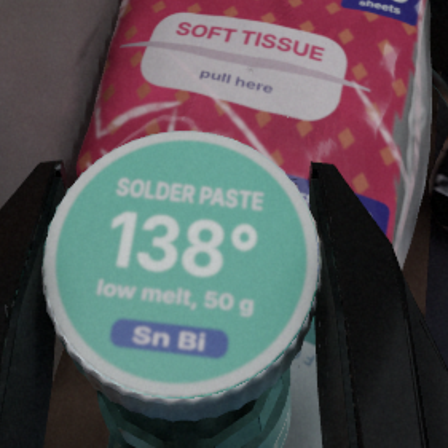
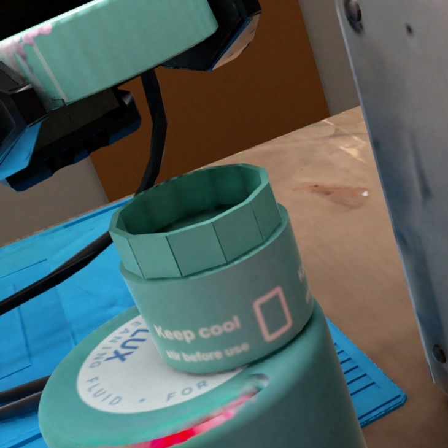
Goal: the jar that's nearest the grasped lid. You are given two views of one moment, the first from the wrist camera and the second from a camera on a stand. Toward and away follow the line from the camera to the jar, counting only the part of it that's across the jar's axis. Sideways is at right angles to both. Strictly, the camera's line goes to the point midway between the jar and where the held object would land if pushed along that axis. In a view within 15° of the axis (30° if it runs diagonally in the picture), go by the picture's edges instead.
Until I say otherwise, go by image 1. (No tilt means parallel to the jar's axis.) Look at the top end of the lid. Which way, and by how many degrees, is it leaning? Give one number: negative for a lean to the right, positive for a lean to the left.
-3°
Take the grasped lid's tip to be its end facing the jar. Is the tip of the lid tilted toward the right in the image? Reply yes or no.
no
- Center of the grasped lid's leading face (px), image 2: (122, 70)
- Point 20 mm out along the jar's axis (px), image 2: (152, 101)
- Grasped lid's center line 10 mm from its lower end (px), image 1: (182, 258)
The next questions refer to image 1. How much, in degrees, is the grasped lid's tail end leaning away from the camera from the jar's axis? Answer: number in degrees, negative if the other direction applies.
-8
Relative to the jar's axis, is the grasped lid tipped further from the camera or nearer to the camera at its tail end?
Nearer
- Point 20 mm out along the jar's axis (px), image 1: (170, 300)
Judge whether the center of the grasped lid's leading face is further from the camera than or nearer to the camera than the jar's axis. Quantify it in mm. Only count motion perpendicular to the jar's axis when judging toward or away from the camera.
Nearer, 1 mm
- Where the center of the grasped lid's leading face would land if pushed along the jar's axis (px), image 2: (174, 204)
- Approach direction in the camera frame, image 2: [0.23, 0.87, 0.45]
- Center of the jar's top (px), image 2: (189, 198)
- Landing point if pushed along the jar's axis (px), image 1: (204, 352)
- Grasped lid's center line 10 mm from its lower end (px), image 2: (93, 16)
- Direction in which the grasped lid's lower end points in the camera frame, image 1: [0.01, 0.56, 0.83]
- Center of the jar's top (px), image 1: (186, 350)
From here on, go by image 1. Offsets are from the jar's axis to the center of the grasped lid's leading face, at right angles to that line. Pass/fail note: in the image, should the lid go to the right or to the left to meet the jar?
To the left
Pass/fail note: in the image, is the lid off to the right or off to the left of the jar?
Off to the right
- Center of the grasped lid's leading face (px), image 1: (184, 282)
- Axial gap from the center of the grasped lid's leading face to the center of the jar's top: 27 mm
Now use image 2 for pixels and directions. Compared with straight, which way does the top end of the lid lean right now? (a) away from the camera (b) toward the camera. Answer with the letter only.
a
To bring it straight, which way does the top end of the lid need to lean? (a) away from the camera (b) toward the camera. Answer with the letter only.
b
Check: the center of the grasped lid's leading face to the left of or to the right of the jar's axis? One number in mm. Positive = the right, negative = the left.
-3
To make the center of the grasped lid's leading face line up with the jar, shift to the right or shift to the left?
Right
